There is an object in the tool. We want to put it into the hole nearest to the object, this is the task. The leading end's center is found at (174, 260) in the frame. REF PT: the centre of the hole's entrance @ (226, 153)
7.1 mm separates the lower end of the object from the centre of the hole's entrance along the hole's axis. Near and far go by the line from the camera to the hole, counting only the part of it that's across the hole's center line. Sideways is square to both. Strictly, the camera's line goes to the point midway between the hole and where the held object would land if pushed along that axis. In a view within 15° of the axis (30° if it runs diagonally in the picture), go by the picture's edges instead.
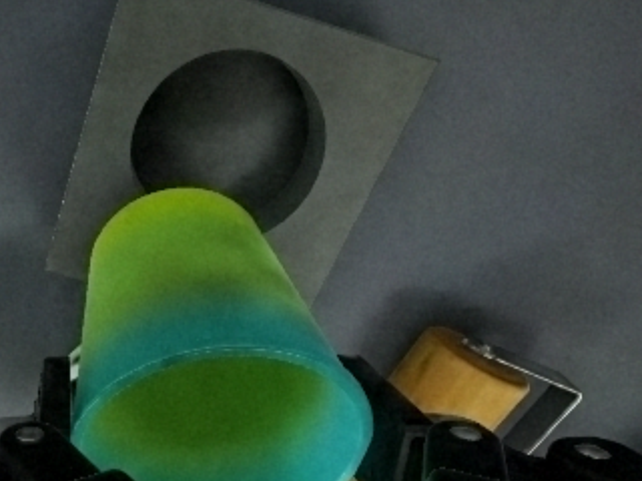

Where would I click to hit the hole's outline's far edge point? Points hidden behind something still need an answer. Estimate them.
(252, 238)
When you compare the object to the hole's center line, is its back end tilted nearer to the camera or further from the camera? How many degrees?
further, 13°
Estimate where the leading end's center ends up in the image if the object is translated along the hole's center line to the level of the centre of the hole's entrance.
(173, 251)
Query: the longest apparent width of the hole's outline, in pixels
204 px
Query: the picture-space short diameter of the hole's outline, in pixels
185 px
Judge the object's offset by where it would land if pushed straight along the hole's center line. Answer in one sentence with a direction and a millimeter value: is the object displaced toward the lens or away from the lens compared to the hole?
It is displaced 23.2 mm away from the lens.
